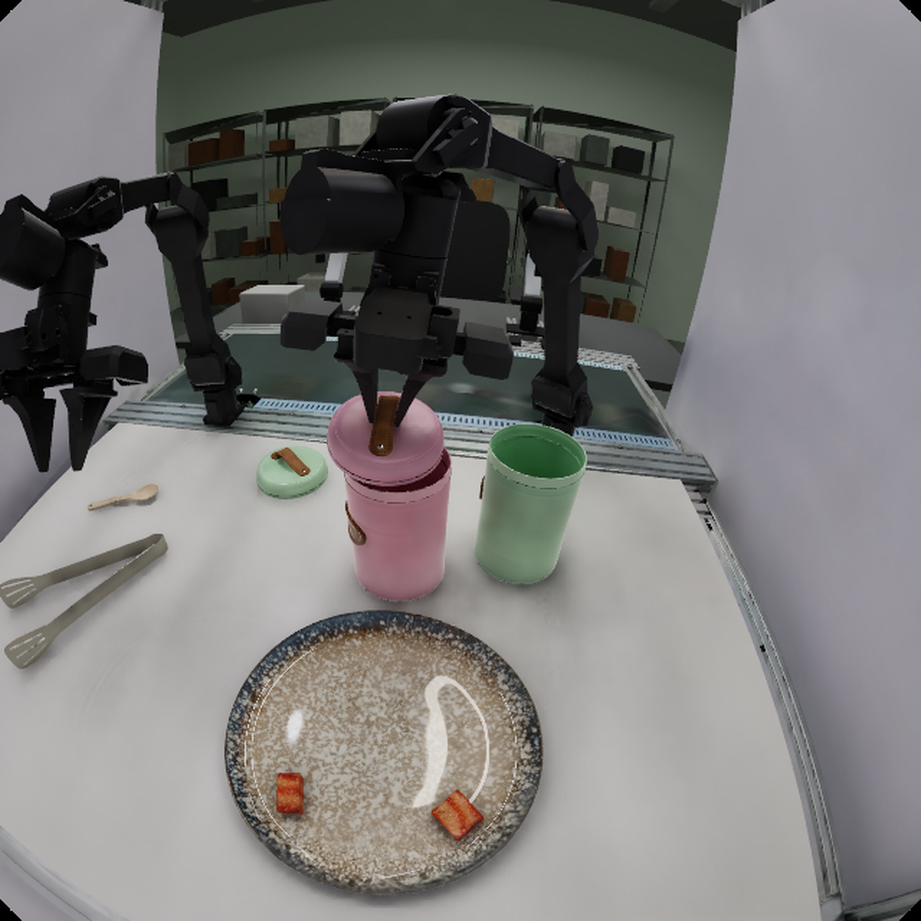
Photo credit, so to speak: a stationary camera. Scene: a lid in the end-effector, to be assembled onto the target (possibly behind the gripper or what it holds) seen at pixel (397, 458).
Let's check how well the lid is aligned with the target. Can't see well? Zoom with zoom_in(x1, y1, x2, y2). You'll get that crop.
zoom_in(280, 300, 520, 540)
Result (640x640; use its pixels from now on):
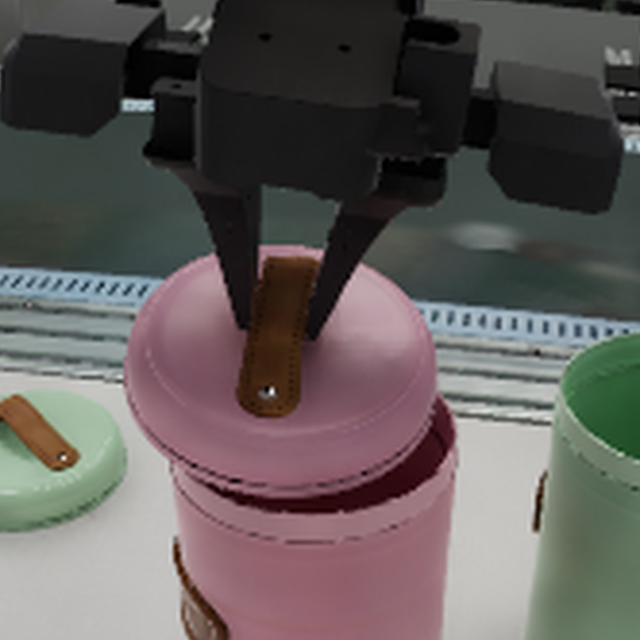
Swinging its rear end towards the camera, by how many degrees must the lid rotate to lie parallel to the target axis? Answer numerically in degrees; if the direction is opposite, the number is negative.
-11
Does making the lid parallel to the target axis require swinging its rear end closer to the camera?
no
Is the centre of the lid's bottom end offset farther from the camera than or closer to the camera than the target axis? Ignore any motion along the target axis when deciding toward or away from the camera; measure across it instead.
farther
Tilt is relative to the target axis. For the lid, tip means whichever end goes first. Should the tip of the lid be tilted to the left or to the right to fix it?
The tip should be tilted to the right.
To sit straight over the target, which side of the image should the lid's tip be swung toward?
Right
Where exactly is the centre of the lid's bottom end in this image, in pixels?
(280, 377)
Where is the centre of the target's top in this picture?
(313, 424)
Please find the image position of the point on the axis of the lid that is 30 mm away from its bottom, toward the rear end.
(286, 314)
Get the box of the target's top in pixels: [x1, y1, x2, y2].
[169, 348, 457, 516]
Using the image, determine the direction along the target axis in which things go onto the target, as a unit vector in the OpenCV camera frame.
[-0.08, 0.81, 0.58]
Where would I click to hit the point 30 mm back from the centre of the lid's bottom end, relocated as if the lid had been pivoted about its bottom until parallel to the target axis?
(279, 304)
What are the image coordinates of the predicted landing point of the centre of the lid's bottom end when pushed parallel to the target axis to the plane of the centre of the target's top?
(281, 411)
